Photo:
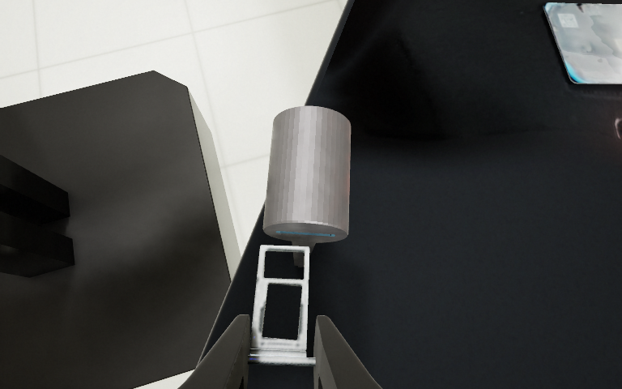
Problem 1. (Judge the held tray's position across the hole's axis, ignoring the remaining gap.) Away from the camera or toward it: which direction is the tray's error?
Toward the camera.
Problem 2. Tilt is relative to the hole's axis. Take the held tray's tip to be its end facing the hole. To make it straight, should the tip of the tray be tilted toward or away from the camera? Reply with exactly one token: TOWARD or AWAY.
TOWARD
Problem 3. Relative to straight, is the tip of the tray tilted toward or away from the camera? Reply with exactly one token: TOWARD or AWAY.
AWAY
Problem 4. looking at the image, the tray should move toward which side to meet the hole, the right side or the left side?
the right side
